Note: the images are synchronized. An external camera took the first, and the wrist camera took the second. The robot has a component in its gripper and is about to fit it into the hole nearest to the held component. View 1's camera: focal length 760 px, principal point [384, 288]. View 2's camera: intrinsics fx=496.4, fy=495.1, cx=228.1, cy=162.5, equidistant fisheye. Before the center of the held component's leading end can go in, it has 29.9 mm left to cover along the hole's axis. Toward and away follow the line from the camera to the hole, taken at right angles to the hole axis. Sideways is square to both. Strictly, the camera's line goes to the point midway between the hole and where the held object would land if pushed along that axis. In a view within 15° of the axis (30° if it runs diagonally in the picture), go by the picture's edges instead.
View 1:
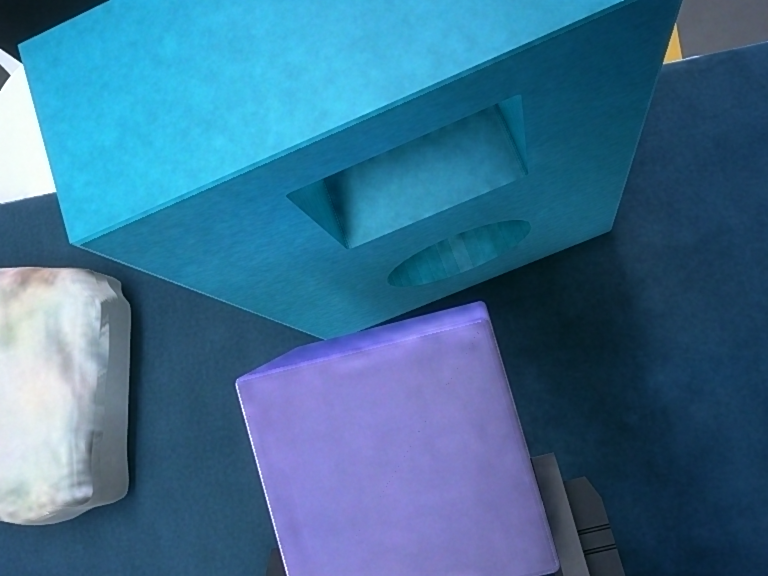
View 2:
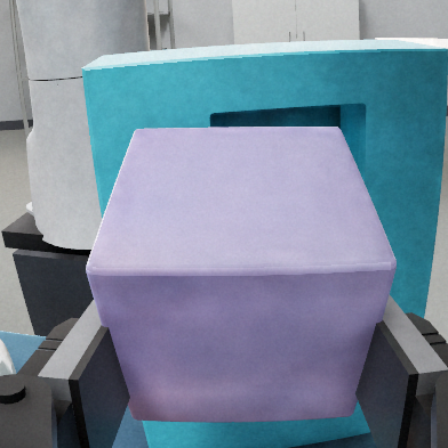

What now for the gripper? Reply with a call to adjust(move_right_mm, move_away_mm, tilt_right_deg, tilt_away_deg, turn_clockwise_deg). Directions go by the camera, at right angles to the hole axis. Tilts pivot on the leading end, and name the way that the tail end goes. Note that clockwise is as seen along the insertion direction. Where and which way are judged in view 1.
adjust(22.0, 2.9, 5, -14, -1)
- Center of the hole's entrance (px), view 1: [420, 183]
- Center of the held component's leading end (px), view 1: [373, 333]
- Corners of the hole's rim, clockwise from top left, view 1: [284, 195], [521, 93], [528, 175], [347, 249]
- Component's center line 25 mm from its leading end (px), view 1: [403, 441]
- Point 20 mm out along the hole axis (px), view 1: [451, 261]
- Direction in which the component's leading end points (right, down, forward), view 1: [-0.26, -0.96, -0.01]
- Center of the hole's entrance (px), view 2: [292, 182]
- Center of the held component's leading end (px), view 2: [238, 208]
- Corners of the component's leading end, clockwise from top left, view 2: [134, 127], [339, 123], [322, 273], [155, 276]
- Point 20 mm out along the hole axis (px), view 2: [306, 204]
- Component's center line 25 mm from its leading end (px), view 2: [239, 273]
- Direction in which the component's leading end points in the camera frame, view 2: [0.00, -0.52, 0.86]
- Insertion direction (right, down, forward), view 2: [-0.10, -0.30, 0.95]
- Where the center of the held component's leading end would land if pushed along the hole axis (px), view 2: [227, 173]
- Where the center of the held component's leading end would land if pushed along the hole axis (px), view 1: [330, 213]
